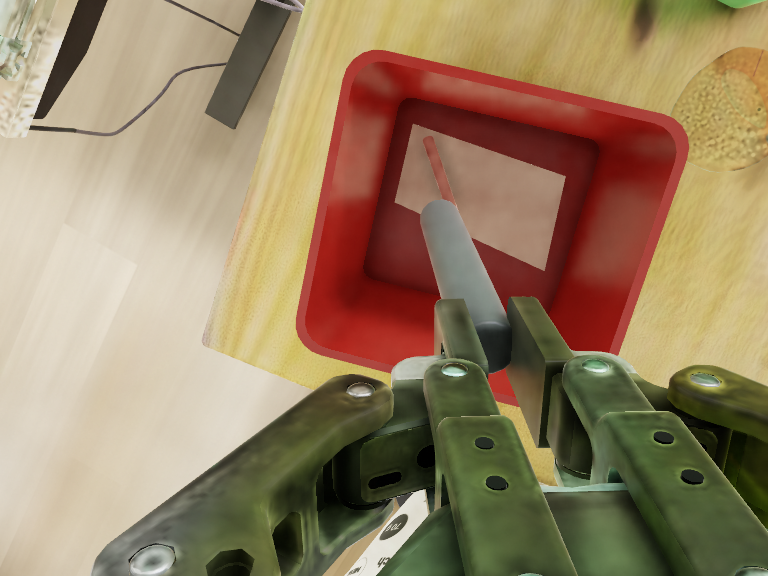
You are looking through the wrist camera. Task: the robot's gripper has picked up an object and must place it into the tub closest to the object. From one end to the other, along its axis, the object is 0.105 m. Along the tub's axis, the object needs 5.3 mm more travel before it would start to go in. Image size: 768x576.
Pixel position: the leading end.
(439, 217)
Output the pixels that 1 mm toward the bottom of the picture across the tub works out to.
2.4
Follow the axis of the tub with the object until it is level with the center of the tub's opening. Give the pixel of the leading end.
(439, 215)
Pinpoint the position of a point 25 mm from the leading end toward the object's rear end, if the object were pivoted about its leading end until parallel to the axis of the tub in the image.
(437, 227)
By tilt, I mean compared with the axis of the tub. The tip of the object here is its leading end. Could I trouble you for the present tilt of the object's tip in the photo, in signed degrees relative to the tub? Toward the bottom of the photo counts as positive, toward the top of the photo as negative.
-9.9°
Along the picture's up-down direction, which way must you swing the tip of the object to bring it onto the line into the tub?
Downward
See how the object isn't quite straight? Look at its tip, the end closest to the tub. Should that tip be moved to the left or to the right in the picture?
Right
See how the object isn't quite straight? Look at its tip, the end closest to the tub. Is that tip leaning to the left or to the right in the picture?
Left
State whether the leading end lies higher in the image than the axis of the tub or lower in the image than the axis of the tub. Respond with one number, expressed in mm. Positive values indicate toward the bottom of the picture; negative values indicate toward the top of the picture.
-12
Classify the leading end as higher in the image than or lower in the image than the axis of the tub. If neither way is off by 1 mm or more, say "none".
Higher
